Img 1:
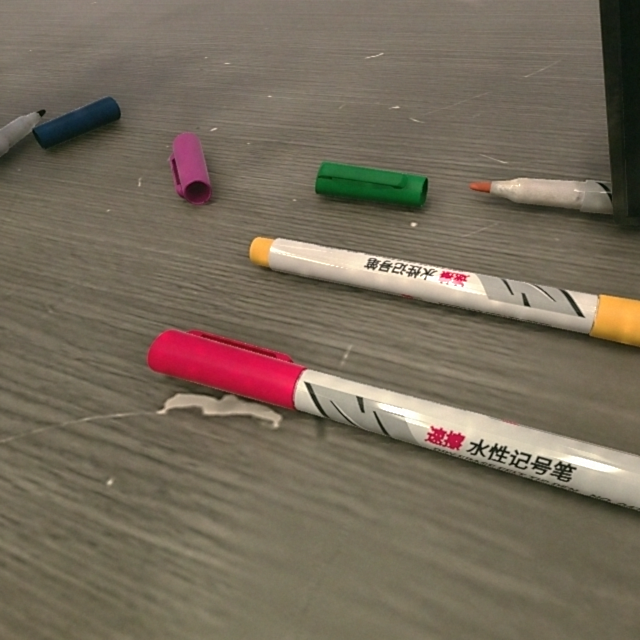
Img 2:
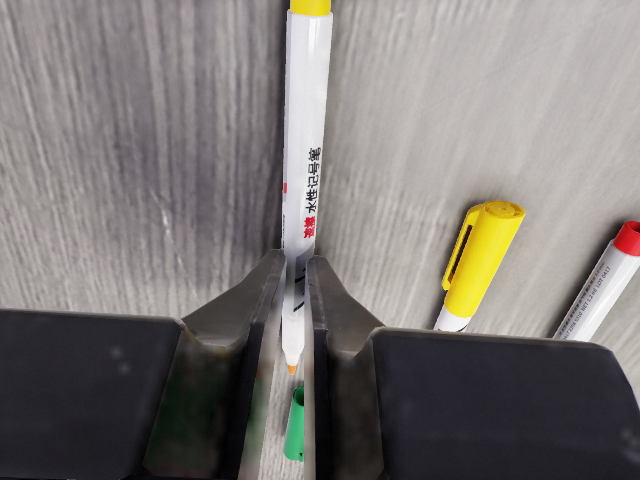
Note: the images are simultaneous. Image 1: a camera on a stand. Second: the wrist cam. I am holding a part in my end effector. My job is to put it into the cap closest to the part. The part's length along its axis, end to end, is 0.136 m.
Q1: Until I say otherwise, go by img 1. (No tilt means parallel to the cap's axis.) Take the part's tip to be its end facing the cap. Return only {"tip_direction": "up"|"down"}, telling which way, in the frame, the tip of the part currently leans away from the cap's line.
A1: {"tip_direction": "down"}
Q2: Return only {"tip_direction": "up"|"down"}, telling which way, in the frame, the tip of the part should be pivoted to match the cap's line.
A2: {"tip_direction": "up"}
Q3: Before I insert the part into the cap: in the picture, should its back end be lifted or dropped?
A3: Dropped
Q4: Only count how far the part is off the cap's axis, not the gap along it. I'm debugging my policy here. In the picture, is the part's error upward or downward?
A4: Upward
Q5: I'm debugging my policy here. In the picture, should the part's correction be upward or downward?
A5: Downward
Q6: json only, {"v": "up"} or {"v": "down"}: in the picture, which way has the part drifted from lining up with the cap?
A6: {"v": "up"}
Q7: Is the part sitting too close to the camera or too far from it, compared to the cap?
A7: Too far
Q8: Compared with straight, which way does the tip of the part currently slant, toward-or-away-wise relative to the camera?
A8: Toward the camera
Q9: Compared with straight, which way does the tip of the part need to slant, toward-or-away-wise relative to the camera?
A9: Away from the camera
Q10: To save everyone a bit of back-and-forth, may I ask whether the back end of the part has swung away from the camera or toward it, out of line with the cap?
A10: Away
